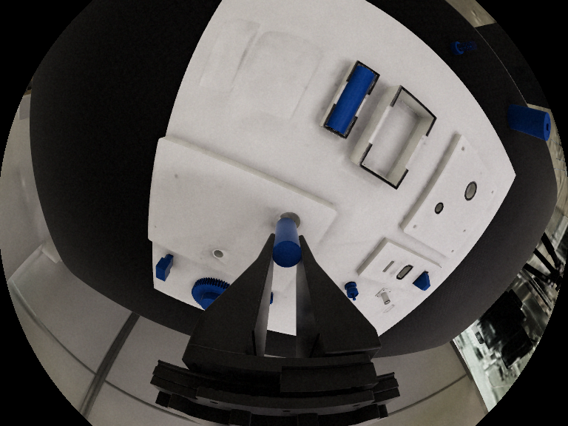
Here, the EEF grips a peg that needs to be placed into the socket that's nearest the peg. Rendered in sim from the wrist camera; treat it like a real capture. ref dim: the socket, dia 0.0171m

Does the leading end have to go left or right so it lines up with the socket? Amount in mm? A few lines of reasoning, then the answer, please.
Leading end at [285, 227], socket at [289, 221]
Gap along the axis ≈ 4.2 mm
Pushed straight in, it lands at [285, 224]
Its miss has a component of 3.2 px left
Scale that way ≈ 1.28 px/mm
Offset = 3.2 / 1.28 = 2.5 mm
So: right, 2.5 mm

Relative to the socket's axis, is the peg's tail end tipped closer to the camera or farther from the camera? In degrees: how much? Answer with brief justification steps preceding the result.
If it were straight, the peg would be seen about 33° from end-on
It's seen about 17° from end-on
Its tail end leans 33 - 17 = 16° closer to the camera, so its leading end points farther from the camera
So: closer, 16°

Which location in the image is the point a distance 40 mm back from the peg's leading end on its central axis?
[286, 248]

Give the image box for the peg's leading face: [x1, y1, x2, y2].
[275, 217, 296, 237]

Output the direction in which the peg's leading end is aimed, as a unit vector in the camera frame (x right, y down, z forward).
[0.00, -0.23, 0.97]

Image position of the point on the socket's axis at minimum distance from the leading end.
[289, 224]

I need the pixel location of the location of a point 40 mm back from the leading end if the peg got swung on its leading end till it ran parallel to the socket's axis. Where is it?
[285, 263]
